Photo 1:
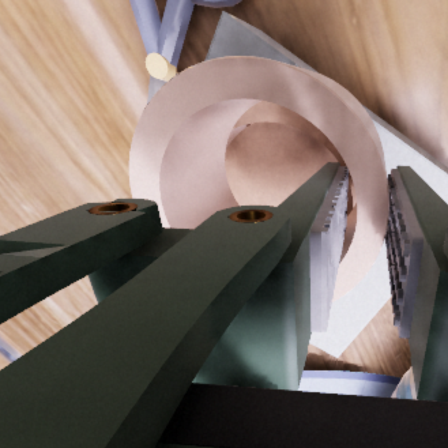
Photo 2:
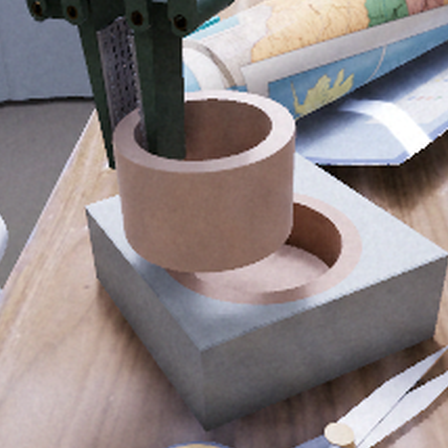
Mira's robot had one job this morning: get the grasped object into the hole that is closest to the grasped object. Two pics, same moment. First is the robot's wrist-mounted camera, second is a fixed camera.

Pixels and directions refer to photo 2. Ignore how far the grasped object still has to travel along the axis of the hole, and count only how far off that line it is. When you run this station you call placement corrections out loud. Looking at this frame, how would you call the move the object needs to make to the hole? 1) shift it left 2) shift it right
2
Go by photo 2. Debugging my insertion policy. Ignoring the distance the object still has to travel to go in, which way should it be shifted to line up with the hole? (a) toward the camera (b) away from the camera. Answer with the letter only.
b
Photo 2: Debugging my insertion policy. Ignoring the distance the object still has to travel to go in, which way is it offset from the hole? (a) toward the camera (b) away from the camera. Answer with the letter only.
a
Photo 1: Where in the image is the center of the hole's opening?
(274, 207)
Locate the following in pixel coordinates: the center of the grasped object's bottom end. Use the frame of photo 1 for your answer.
(293, 173)
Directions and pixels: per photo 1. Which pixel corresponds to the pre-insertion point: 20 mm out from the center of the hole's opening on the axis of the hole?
(263, 221)
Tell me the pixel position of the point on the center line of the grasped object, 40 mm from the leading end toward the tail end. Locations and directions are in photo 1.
(267, 200)
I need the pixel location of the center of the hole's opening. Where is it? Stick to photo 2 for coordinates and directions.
(256, 240)
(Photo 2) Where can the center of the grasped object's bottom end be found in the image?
(206, 223)
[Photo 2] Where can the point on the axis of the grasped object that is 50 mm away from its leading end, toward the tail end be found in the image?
(201, 127)
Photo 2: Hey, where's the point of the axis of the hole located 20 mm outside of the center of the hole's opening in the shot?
(256, 206)
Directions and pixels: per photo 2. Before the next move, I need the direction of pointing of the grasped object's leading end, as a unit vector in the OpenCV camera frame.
[0.13, 0.81, 0.58]
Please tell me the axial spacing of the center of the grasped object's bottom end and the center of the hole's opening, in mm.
19.6 mm
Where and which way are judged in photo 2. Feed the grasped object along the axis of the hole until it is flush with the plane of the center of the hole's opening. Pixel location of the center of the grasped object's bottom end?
(208, 256)
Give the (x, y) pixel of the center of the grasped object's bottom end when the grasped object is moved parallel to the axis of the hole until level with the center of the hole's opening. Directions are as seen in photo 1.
(301, 164)
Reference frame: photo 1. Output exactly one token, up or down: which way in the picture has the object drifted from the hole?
up
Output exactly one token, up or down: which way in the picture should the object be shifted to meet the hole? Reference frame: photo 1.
down
